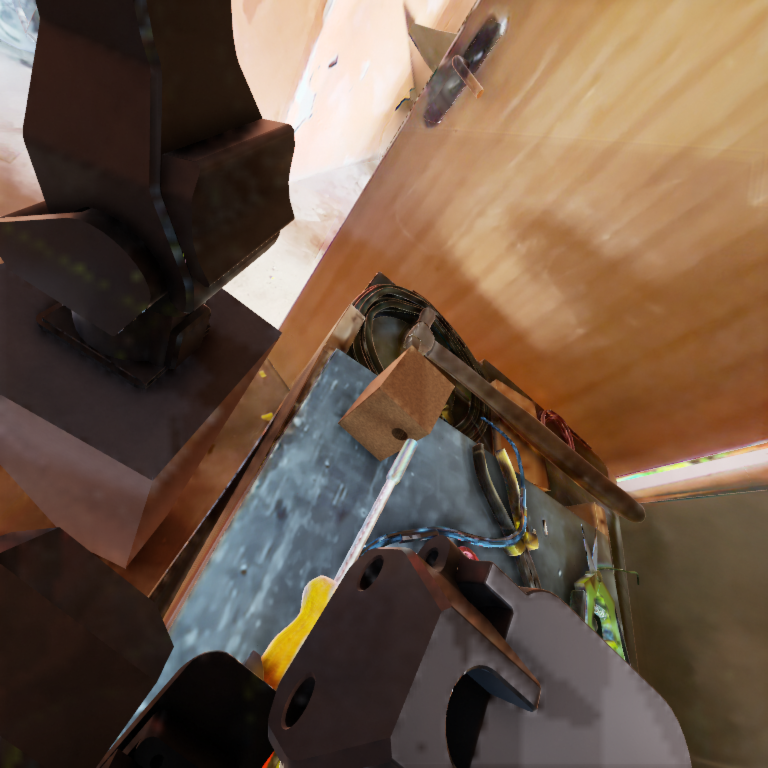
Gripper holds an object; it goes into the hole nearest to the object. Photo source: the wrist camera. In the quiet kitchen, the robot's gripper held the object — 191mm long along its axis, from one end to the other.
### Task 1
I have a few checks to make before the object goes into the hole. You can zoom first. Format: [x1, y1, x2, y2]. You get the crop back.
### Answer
[360, 420, 460, 520]
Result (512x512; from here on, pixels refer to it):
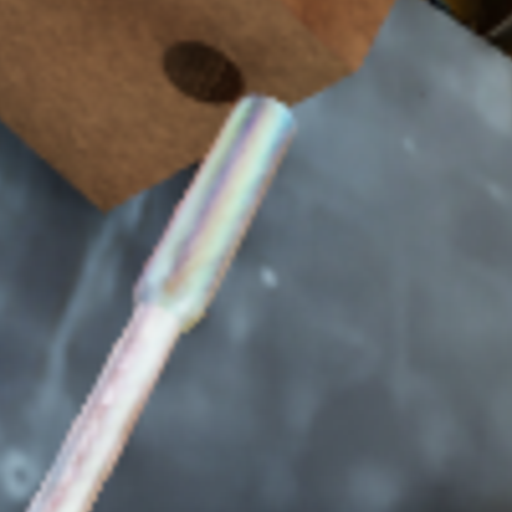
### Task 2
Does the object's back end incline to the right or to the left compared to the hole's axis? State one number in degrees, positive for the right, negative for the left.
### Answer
0.0
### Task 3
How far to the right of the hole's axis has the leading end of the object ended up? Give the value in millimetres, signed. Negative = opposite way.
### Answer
10
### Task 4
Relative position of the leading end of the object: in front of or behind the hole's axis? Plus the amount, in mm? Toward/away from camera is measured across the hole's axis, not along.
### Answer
8 mm in front
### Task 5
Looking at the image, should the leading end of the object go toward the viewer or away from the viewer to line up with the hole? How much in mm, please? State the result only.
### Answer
8 mm away
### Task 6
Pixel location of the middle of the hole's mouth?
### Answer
[202, 73]
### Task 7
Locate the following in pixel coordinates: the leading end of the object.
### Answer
[266, 116]
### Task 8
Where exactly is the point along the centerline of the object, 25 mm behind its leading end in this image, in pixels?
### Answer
[187, 258]
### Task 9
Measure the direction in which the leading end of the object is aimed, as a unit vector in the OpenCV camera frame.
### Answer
[0.44, -0.58, 0.68]
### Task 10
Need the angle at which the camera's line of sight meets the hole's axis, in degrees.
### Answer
52.1
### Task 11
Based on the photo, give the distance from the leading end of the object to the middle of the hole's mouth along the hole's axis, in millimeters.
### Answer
7
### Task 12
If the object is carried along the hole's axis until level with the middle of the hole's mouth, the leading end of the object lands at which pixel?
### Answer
[287, 79]
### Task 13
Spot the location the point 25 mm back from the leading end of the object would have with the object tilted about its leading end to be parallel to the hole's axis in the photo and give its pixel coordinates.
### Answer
[187, 258]
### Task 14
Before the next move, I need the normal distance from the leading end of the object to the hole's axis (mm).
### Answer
13
